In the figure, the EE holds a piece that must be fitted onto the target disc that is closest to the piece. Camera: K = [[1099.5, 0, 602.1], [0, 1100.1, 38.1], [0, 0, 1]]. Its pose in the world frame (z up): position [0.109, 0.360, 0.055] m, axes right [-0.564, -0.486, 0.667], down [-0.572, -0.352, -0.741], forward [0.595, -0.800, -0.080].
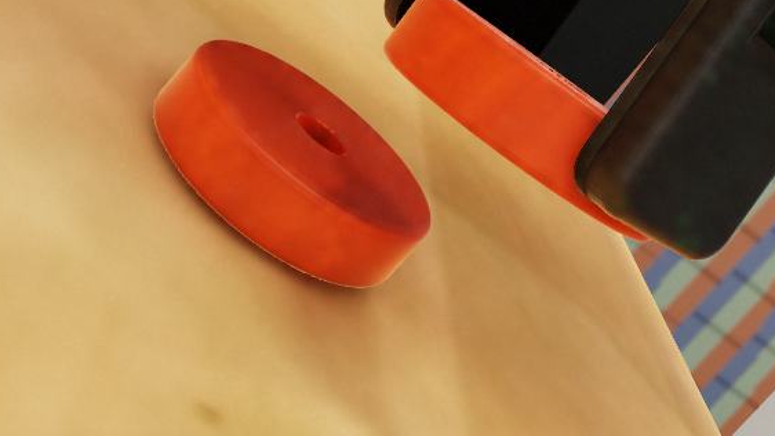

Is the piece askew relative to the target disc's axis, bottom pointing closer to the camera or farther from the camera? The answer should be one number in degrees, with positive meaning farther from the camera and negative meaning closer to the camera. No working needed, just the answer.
-6.9
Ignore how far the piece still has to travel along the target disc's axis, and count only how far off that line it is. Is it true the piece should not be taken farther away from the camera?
No
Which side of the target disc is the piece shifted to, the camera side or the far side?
The camera side, 16.6 mm.
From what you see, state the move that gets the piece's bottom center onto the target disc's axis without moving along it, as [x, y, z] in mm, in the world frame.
[24.5, -0.8, 0.0]
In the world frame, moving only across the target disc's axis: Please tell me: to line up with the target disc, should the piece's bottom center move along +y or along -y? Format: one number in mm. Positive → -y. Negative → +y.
0.8
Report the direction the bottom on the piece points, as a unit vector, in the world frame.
[-0.15, 0.03, -0.99]
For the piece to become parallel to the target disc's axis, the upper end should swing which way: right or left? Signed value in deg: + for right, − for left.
5.3
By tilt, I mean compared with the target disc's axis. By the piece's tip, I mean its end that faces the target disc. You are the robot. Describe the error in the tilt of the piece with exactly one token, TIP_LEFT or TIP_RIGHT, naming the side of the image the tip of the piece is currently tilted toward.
TIP_RIGHT
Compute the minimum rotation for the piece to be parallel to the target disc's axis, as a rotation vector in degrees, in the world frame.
[-2, -9, 0]
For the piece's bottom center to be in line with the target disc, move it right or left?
Left
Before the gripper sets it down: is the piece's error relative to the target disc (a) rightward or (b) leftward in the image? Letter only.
a
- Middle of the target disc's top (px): (322, 133)
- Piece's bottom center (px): (515, 145)
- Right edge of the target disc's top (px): (433, 229)
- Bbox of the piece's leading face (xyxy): [379, 49, 648, 246]
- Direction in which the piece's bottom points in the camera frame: [-0.59, 0.81, -0.03]
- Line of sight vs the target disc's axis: 72.4°
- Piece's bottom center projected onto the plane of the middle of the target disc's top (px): (406, 266)
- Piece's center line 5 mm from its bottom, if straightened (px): (544, 112)
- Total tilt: 8.7°
